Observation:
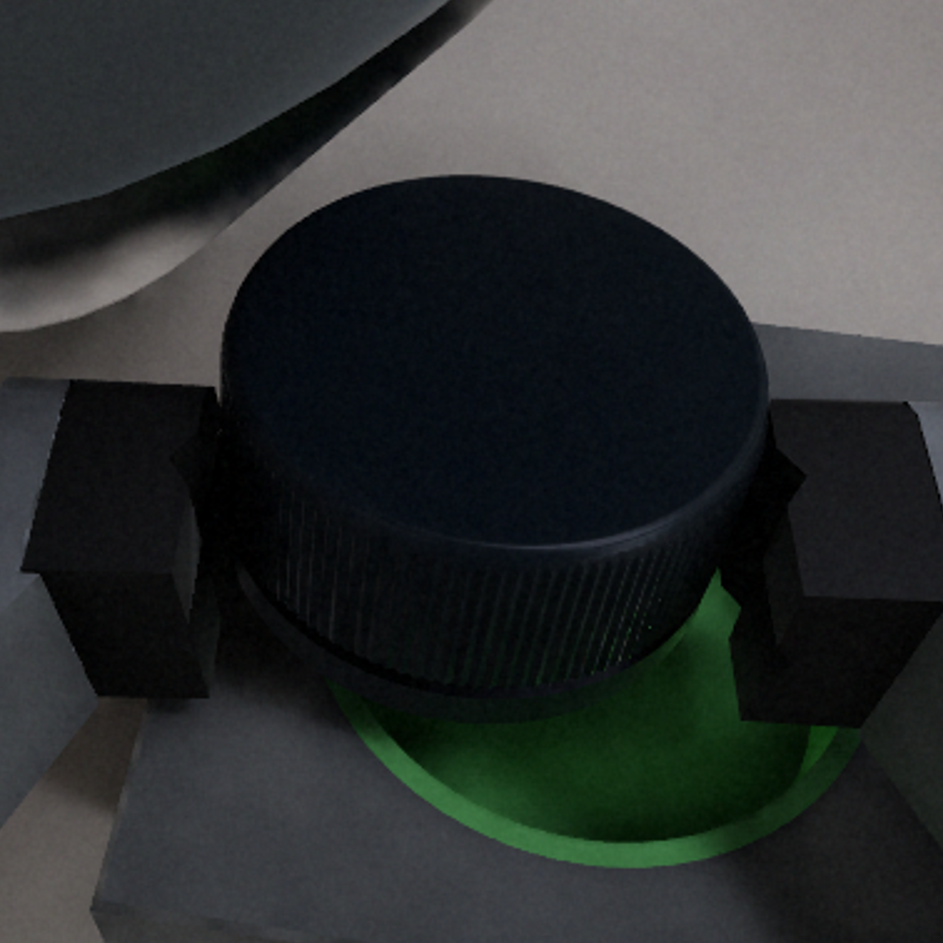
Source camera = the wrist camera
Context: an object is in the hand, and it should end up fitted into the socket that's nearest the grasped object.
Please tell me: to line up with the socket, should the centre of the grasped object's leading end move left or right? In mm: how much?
11.1 mm right
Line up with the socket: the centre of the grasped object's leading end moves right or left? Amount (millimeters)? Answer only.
11.1 mm right
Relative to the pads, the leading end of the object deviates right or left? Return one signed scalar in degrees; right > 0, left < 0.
-4
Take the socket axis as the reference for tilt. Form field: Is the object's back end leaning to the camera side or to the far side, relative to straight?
The back end leans 4° to the far side.
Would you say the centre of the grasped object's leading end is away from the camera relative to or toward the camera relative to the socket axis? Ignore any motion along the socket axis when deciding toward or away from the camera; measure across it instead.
Away
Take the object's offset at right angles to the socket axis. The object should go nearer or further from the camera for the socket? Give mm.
Nearer, 1.3 mm.
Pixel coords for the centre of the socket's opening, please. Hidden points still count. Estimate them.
(590,582)
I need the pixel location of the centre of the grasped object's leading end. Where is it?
(467,506)
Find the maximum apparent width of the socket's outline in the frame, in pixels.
543
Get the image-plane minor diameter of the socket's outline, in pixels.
446
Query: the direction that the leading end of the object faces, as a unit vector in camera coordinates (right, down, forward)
[-0.05, 0.66, 0.75]
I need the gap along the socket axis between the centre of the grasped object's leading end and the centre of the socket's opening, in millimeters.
4.3
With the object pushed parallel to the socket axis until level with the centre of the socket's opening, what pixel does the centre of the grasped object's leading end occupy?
(462,535)
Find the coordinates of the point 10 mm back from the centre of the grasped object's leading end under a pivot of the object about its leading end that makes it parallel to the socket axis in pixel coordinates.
(479,429)
